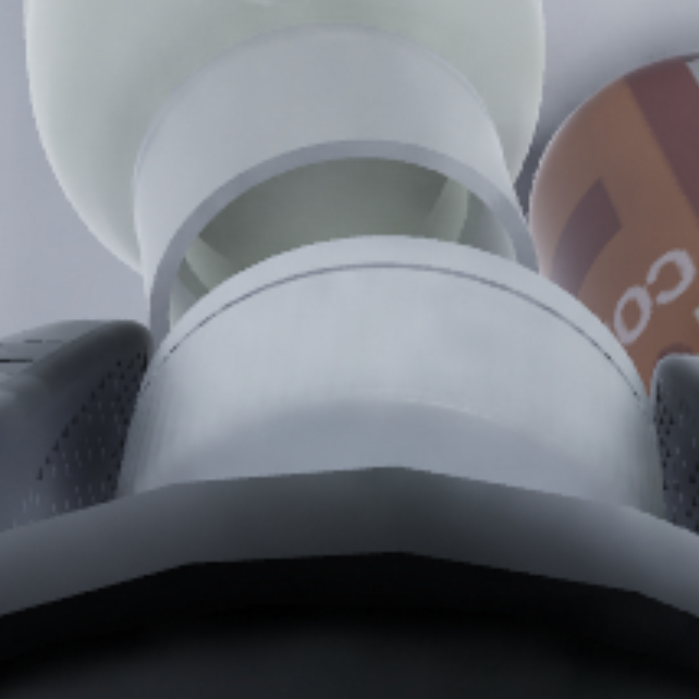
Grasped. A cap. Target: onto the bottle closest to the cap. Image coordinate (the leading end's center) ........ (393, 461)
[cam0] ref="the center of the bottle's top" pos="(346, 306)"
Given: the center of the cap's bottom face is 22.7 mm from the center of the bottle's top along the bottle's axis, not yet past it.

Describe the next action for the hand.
Swing the cap's back end 11° right and 6° to the far side, pivoting on its leading end. Shift the cap 2.6 mm to the far side. Then guide it straight on.
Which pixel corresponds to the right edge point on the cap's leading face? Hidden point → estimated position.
(656, 428)
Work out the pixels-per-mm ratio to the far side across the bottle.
9.4
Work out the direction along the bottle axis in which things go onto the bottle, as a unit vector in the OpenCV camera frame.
[-0.14, -0.52, 0.84]
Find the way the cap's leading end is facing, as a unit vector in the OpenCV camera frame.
[0.06, -0.46, 0.89]
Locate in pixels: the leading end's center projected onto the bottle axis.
(389, 489)
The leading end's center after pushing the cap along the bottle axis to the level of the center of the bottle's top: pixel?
(349, 280)
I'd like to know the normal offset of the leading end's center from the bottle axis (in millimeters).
2.7
